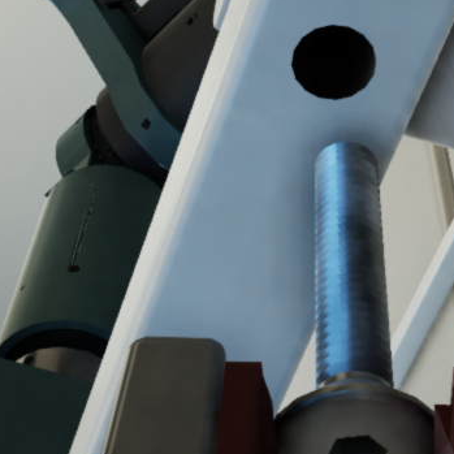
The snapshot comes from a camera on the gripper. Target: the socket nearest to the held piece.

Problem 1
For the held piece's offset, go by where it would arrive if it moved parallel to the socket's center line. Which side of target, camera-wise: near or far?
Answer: Far.
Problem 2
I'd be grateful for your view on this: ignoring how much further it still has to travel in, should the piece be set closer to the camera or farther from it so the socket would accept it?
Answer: closer
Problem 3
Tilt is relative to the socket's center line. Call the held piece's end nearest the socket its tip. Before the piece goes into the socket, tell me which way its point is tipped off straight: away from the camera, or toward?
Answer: Toward
